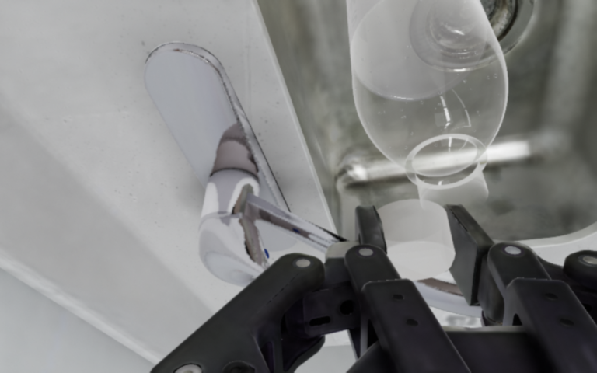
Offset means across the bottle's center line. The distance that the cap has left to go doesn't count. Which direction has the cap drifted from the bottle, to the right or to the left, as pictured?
It has drifted to the left.
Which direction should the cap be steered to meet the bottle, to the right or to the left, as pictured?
It should be steered to the right.
